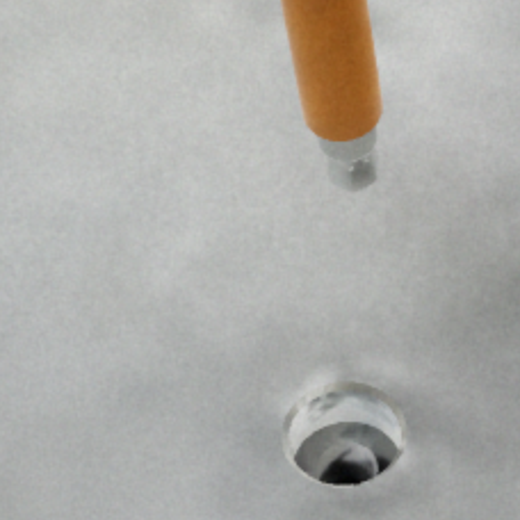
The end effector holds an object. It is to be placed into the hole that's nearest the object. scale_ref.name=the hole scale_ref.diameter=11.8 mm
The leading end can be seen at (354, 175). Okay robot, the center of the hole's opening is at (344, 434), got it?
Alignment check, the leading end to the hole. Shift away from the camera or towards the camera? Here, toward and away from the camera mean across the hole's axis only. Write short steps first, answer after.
Leading end at (354, 175), hole at (344, 434)
Gap along the axis ≈ 31.0 mm
Pushed straight in, it lands at (368, 357)
Its miss has a component of 74.5 px away from the camera
Scale that way ≈ 7.89 px/mm
Offset = 74.5 / 7.89 = 9.4 mm
Answer: Towards

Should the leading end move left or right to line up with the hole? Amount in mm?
Left, 3.2 mm

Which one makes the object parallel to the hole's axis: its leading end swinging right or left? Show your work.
Leading end at (354, 175)
20 mm back along its center line: (333, 55)
If it were straight, that would be at (343, 41)
The difference has a component of 11.4 px left
At about 10.88 px/mm, that's 11.4 / 10.88 = 1.0 mm
Its rear end leans asin(1.0 / 20) = 3° that way, so its leading end points right
Answer: Left

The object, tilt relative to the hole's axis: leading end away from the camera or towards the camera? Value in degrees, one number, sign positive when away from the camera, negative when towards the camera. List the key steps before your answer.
Leading end at (354, 175)
20 mm back along its center line: (333, 55)
If it were straight, that would be at (343, 41)
The difference has a component of 13.0 px towards the camera
At about 8.37 px/mm, that's 13.0 / 8.37 = 1.6 mm
Its rear end leans asin(1.6 / 20) = 5° that way, so its leading end points away from the camera
Answer: 5

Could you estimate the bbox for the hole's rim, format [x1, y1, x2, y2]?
[287, 386, 401, 482]

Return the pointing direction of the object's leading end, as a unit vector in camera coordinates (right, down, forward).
[0.08, 0.46, 0.89]

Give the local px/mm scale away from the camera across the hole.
8.0

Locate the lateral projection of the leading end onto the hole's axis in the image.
(328, 256)

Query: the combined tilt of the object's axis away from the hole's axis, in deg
5°
